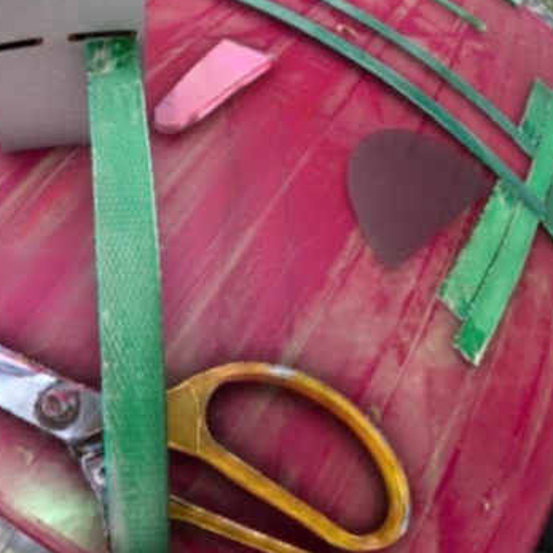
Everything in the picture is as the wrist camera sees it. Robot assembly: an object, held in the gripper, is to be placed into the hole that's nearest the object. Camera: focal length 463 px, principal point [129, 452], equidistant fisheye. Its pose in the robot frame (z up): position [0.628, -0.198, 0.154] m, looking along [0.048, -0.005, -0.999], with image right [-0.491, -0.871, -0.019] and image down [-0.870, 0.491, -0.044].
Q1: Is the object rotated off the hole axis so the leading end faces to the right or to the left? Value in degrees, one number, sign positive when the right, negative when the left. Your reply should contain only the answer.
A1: 0
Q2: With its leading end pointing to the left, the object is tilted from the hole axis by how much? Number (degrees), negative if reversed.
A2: 0
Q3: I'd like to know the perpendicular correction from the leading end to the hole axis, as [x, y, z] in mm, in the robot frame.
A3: [1.2, 2.3, 0.5]
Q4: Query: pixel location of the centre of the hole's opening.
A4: [102, 35]
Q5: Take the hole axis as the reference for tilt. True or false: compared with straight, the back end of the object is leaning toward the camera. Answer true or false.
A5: false
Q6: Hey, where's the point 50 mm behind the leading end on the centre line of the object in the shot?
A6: [116, 158]
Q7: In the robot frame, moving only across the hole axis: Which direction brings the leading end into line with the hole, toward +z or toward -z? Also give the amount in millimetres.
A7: +z, 1 mm
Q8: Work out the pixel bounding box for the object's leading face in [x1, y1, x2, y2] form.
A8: [86, 36, 134, 40]
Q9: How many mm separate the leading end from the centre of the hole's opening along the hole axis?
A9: 1 mm
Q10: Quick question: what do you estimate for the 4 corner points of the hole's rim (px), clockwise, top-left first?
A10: [73, 34], [130, 30], [130, 37], [74, 40]
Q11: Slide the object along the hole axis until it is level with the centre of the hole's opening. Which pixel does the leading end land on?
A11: [110, 35]
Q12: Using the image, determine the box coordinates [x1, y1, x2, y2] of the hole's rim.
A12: [73, 30, 130, 40]
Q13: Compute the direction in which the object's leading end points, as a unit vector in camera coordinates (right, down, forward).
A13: [-0.05, -1.00, -0.08]
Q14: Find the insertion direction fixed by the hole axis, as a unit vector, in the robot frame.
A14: [0.89, -0.45, 0.00]
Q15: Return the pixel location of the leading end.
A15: [110, 38]
